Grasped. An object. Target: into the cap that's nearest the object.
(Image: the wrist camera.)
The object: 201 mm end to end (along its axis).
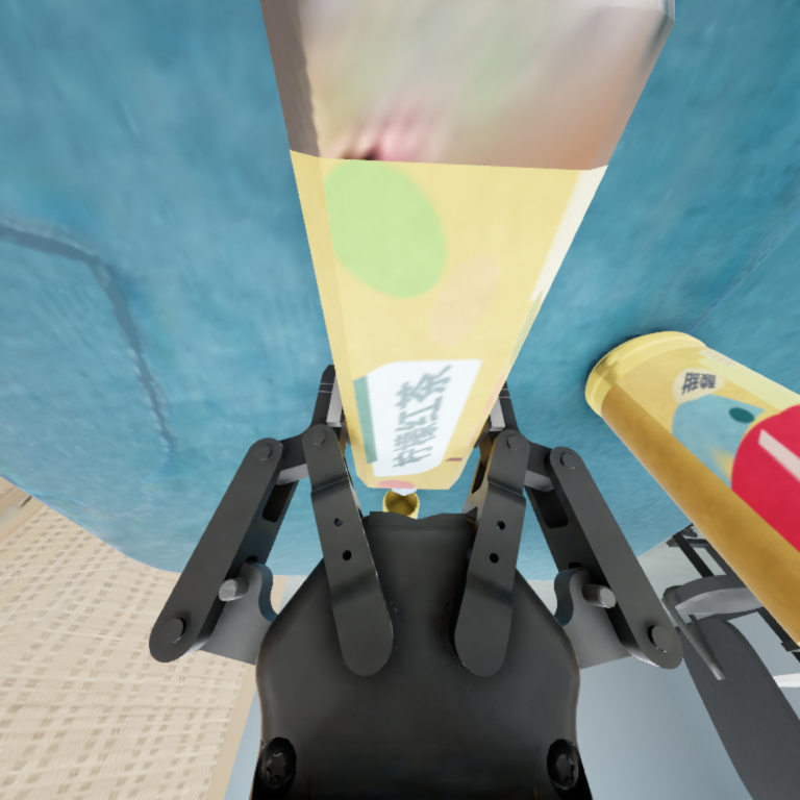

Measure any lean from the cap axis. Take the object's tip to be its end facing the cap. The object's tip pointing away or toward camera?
away

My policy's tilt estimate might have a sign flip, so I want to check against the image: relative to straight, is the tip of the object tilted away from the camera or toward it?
The tip is tilted away from the camera.

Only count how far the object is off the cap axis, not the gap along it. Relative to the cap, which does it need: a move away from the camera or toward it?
toward

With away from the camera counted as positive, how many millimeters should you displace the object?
-3 mm

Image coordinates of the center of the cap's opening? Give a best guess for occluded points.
(401, 501)

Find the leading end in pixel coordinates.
(404, 480)

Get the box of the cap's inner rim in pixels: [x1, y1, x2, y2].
[385, 487, 416, 516]

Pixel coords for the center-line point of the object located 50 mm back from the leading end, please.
(407, 445)

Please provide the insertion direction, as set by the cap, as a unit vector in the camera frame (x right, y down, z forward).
[-0.05, 0.78, 0.63]

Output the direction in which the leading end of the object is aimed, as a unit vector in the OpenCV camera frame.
[-0.03, 0.65, 0.76]

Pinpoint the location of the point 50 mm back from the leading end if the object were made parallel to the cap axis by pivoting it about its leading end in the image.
(408, 433)

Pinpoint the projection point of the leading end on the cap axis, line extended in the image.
(402, 483)

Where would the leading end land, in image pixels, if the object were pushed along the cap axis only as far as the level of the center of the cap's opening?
(402, 497)
